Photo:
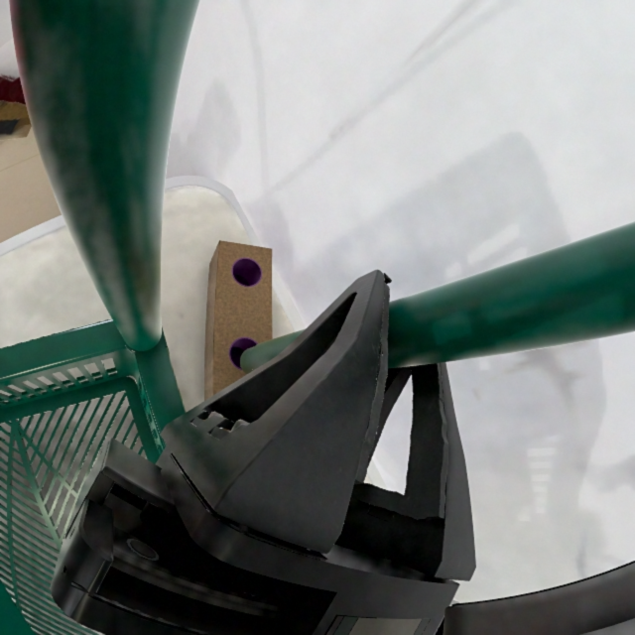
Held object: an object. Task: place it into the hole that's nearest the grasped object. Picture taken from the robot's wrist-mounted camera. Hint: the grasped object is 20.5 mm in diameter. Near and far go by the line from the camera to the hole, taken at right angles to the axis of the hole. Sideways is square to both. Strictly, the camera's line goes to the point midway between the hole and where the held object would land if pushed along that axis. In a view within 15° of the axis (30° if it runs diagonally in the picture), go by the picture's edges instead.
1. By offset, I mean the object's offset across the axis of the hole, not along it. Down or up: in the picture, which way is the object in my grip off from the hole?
down
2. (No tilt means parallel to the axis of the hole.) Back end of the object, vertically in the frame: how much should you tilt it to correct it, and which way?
6°, up
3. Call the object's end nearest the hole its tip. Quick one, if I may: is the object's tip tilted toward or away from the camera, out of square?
Toward
